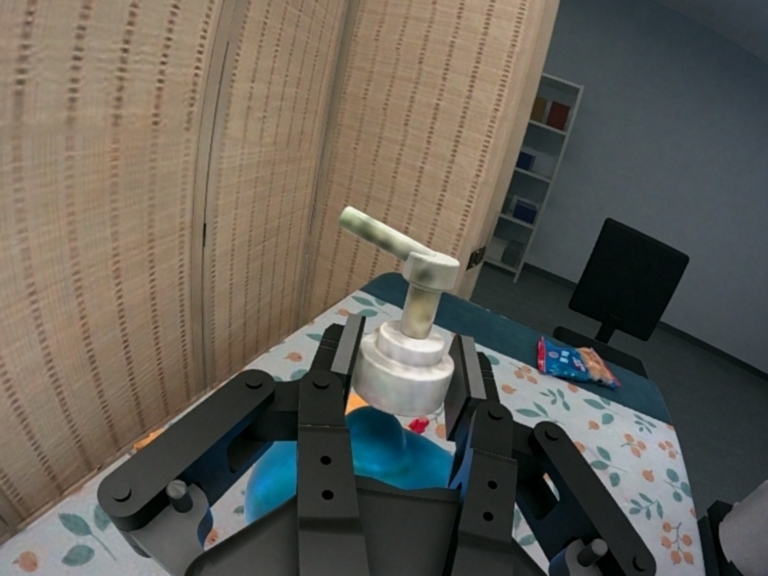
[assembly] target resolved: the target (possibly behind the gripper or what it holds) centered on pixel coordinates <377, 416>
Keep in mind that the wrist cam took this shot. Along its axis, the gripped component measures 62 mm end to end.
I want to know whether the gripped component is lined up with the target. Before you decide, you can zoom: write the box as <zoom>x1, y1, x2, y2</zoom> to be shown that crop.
<zoom>280, 290, 500, 510</zoom>
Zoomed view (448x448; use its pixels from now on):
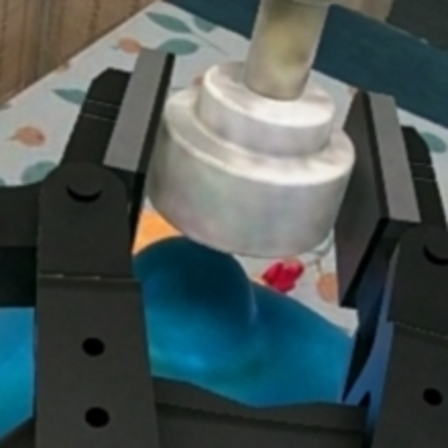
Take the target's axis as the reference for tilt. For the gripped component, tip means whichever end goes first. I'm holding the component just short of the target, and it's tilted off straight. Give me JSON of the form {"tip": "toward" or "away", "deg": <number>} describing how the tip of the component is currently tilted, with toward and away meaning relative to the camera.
{"tip": "toward", "deg": 9}
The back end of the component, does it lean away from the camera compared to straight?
Yes
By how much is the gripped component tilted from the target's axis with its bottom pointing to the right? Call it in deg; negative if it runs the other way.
3
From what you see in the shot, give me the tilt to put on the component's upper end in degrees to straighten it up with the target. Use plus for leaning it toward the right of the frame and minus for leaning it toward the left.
3°
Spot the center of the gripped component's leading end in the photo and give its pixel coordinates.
[239, 202]
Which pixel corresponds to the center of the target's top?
[199, 258]
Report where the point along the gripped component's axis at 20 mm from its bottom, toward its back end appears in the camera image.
[266, 109]
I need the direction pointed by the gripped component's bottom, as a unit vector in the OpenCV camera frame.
[-0.22, 0.93, 0.29]
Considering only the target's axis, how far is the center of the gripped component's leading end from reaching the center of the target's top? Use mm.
17 mm
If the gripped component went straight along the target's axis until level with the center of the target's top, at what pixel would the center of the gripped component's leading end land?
[217, 263]
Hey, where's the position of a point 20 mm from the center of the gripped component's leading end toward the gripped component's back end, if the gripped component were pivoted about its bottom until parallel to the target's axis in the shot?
[268, 118]
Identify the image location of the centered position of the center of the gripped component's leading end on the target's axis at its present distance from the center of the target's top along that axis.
[220, 197]
